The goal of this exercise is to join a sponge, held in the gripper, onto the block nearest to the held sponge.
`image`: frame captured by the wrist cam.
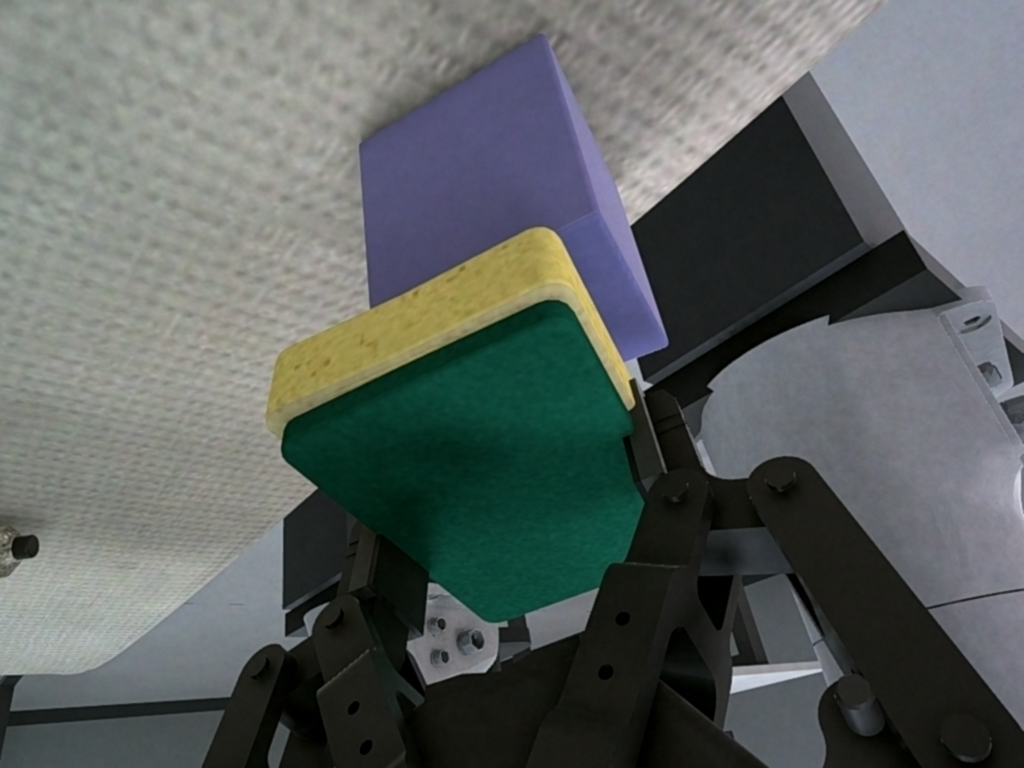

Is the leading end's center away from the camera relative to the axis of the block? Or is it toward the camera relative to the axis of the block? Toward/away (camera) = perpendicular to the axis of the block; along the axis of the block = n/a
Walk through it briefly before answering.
Leading end at (503, 420), block at (529, 335)
Gap along the axis ≈ 29.6 mm
Pushed straight on, it lands at (488, 333)
Its miss has a component of 10.4 px toward the camera
Scale that way ≈ 1.88 px/mm
Offset = 10.4 / 1.88 = 5.5 mm
Answer: toward
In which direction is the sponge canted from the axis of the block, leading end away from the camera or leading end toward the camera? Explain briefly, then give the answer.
If it were straight, the sponge would be seen about 63° from end-on
It's seen about 48° from end-on
Its rear end leans 63 - 48 = 15° toward the camera, so its leading end points away from the camera
Answer: away
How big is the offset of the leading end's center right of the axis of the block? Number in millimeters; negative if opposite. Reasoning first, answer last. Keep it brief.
Leading end at (503, 420), block at (529, 335)
Gap along the axis ≈ 29.6 mm
Pushed straight on, it lands at (488, 333)
Its miss has a component of 39.9 px left
Scale that way ≈ 3.34 px/mm
Offset = 39.9 / 3.34 = 11.9 mm
Answer: -11.9
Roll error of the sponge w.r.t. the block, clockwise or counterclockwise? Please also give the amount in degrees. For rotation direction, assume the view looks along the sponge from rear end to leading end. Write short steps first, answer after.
Across its leading end, its midline runs from (390, 468) to (628, 368)
Matched to the block, that would run from (392, 469) to (626, 366)
So it's rolled about 1° clockwise
Answer: clockwise, 1 degree
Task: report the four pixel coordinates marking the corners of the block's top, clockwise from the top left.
(358, 321), (601, 213), (671, 347), (481, 417)
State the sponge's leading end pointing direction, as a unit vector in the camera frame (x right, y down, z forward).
[-0.11, -0.70, 0.71]
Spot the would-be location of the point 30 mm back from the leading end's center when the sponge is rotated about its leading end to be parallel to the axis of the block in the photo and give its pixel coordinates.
(522, 525)
